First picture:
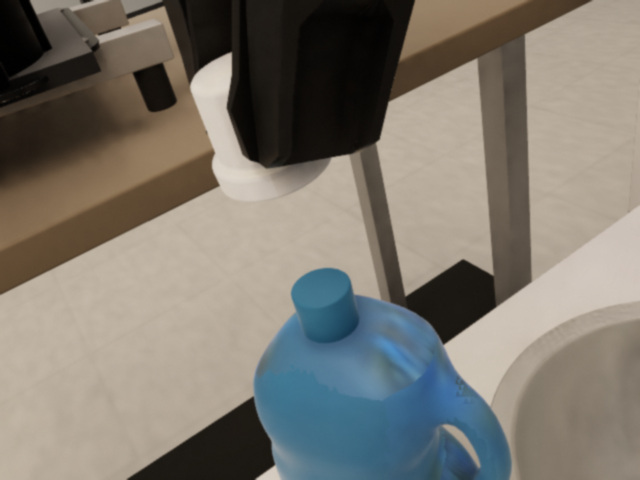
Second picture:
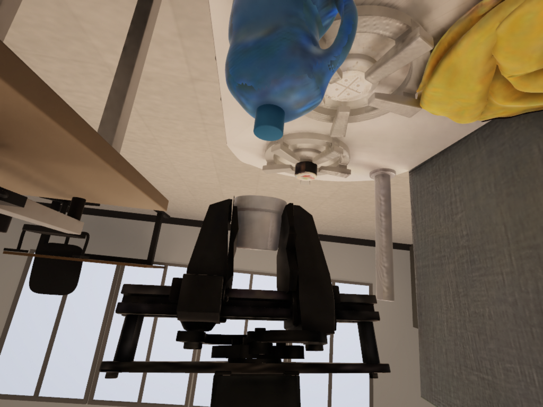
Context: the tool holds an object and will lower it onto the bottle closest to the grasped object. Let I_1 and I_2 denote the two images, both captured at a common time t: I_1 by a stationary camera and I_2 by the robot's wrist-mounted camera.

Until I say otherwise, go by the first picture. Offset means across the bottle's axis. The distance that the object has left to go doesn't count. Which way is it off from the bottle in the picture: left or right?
Left
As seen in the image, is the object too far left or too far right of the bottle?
Too far left
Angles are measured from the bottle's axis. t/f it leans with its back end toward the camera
true
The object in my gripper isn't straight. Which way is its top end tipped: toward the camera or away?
Toward the camera.
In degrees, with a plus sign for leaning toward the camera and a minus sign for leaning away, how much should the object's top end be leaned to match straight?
-3°
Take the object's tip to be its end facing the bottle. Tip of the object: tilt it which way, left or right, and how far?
4° to the left
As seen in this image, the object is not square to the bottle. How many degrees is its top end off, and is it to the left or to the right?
4 degrees, to the left
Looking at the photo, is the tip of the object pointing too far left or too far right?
It's pointing too far right.
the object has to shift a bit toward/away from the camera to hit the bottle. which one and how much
away, 0.9 mm
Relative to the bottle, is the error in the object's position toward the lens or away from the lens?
Toward the lens
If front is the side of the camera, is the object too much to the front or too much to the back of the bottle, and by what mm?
Too much to the front, 0.9 mm.
